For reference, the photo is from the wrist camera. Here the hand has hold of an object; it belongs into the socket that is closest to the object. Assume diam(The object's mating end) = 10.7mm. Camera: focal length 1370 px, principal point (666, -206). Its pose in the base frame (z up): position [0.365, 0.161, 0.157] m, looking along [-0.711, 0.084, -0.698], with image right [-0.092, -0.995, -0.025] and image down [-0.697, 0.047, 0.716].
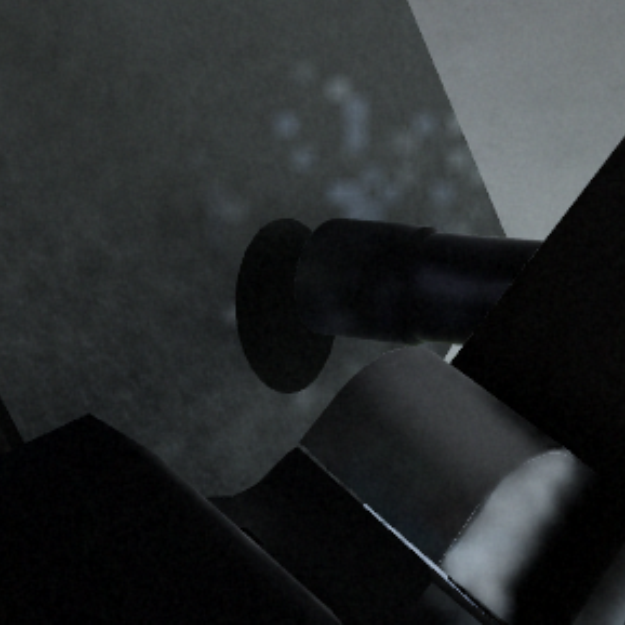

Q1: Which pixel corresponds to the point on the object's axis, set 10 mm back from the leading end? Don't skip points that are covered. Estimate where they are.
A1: (414, 283)
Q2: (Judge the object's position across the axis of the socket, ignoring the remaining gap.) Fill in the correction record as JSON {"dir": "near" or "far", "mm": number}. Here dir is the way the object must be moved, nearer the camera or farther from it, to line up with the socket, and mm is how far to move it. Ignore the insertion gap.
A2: {"dir": "near", "mm": 2.3}
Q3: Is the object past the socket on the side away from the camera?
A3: Yes
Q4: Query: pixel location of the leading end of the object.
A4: (326, 274)
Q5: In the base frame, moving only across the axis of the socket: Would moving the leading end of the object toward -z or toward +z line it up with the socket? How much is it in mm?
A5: +z, 2.9 mm
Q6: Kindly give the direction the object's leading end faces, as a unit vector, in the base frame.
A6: [-0.21, 0.96, -0.20]
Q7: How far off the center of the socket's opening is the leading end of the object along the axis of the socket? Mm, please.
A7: 2.9 mm
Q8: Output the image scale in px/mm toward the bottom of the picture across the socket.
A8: 10.9
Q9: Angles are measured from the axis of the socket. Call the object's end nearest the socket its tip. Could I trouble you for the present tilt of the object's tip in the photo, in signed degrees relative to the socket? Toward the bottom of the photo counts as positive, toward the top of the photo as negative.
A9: -13.2°
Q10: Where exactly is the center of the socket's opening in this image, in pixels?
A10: (289, 303)
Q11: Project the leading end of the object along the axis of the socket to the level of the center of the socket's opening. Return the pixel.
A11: (301, 279)
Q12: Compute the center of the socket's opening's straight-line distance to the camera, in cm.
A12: 14.6 cm
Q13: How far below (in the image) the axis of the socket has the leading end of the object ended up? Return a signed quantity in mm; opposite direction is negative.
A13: -2.0
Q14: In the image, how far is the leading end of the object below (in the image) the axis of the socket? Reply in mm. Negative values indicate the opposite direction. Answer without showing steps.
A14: -2.0
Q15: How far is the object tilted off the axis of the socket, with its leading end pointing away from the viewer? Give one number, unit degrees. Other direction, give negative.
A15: 0.7
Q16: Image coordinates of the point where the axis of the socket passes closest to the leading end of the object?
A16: (314, 299)
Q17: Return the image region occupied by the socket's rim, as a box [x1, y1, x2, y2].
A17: [235, 218, 337, 393]
